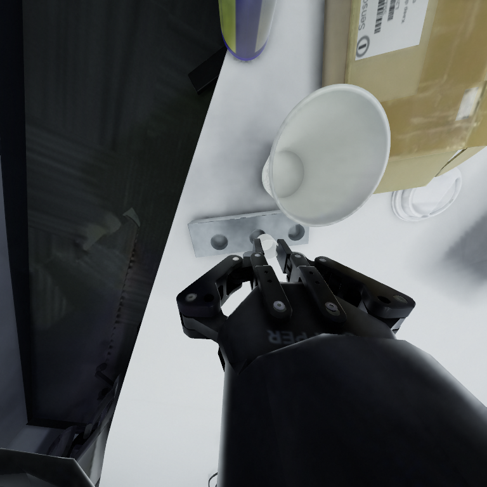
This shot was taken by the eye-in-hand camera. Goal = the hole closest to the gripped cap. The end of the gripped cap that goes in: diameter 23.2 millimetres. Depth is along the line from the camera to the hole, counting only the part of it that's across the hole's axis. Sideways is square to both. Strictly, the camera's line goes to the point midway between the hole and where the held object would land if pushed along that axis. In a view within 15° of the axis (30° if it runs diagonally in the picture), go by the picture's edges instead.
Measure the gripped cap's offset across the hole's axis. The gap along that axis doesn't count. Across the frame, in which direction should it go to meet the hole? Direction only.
left
